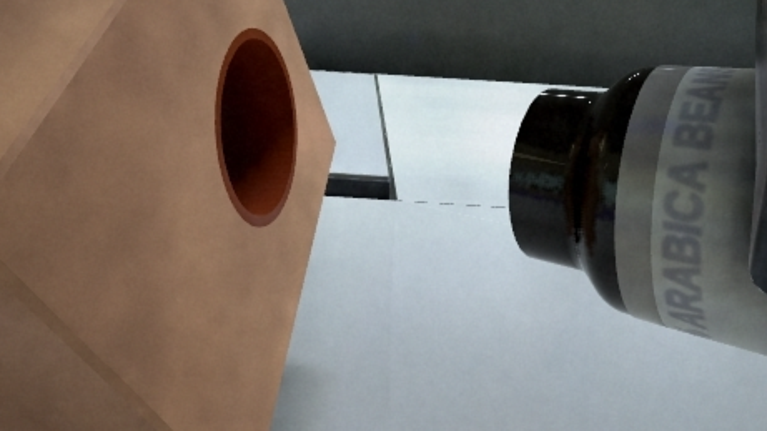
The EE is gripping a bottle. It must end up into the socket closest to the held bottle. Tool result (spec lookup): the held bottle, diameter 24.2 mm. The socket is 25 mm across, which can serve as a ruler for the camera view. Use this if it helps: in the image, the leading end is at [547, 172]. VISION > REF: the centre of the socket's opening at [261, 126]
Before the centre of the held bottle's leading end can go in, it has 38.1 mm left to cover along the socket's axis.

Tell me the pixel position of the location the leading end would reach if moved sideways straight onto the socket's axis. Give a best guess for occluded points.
[541, 110]

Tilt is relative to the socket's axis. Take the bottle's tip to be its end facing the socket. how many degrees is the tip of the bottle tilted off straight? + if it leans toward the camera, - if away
-23°

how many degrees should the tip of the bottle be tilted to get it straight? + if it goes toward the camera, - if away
+23°

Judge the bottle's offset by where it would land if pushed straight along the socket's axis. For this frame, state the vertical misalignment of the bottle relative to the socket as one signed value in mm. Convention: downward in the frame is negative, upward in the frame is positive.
-7.1 mm

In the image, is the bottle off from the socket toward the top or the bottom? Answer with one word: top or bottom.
bottom

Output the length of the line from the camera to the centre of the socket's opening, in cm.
9.3 cm

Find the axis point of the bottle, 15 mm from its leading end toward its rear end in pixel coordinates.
[704, 198]

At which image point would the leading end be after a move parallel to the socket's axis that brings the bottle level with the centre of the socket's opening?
[227, 181]

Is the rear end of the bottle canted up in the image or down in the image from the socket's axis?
down

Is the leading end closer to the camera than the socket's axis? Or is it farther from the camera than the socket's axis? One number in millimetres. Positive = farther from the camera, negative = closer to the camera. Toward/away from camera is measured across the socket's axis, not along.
-11.0

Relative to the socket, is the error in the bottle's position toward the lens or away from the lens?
Toward the lens

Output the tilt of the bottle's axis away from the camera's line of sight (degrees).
68°
